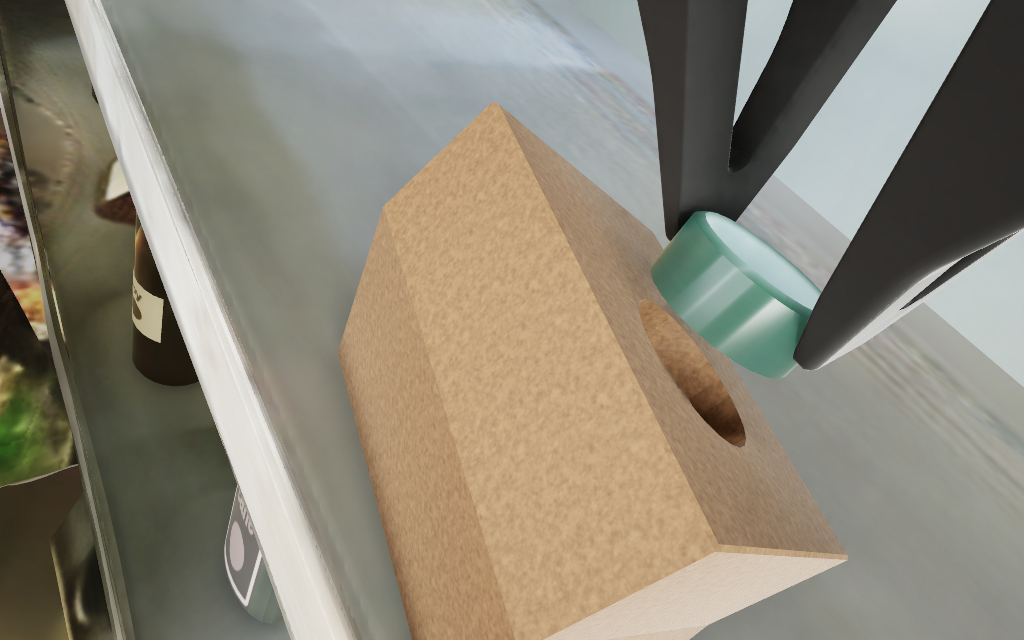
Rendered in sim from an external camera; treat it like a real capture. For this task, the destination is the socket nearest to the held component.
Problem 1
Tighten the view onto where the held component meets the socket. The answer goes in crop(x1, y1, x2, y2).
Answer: crop(430, 190, 800, 560)
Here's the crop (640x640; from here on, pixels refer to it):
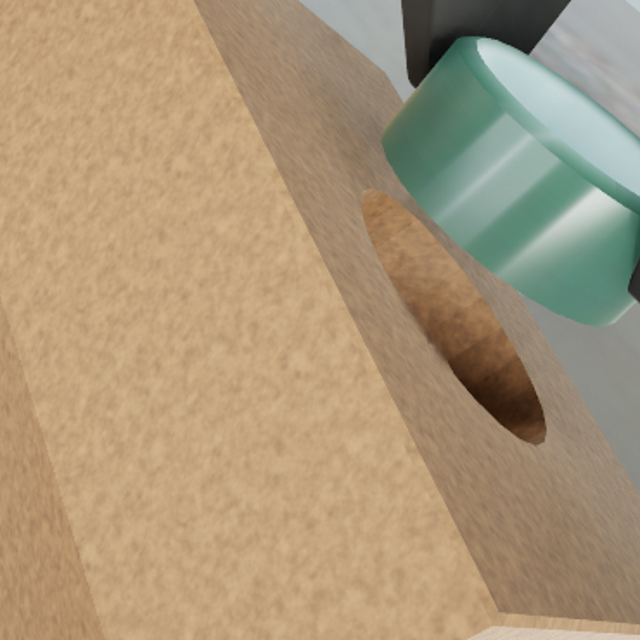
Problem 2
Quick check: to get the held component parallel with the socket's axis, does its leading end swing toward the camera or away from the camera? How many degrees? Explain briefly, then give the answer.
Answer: If it were straight, the held component would be seen about 81° from end-on
It's seen about 74° from end-on
Its rear end leans 81 - 74 = 7° toward the camera, so its leading end points away from the camera
Final answer: Toward, 7°
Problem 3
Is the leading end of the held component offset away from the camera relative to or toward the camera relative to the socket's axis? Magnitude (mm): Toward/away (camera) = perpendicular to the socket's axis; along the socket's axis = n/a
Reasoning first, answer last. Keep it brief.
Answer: Leading end at (499,219), socket at (454,311)
Gap along the axis ≈ 8.9 mm
Pushed straight in, it lands at (422,270)
Its miss has a component of 2.8 px toward the camera
Scale that way ≈ 2.31 px/mm
Offset = 2.8 / 2.31 = 1.2 mm
Final answer: Toward, 1.2 mm
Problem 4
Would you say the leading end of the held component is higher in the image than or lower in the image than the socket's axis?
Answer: Higher
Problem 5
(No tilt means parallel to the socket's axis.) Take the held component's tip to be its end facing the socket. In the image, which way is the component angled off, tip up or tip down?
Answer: Tip down
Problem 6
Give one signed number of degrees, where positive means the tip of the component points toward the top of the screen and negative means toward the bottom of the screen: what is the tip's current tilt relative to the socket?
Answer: -13
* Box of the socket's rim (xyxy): [360, 187, 546, 445]
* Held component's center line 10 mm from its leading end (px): (571,140)
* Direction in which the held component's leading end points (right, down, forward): [-0.53, 0.72, 0.45]
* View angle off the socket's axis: 77°
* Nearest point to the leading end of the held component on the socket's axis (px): (532,261)
